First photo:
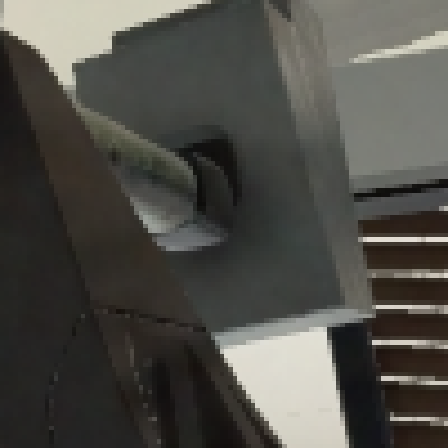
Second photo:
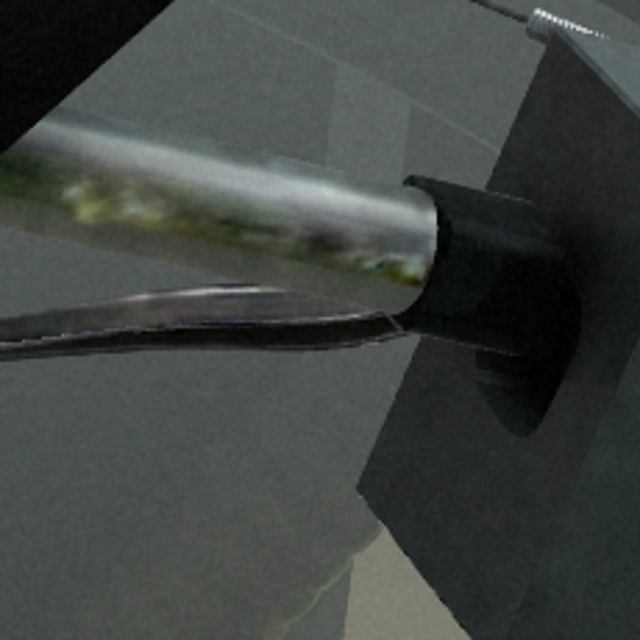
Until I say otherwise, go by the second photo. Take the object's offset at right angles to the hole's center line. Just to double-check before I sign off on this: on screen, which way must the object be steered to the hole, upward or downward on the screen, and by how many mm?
Downward, 6 mm

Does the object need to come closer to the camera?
No.

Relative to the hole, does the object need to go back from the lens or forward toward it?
Back from the lens, 2 mm.
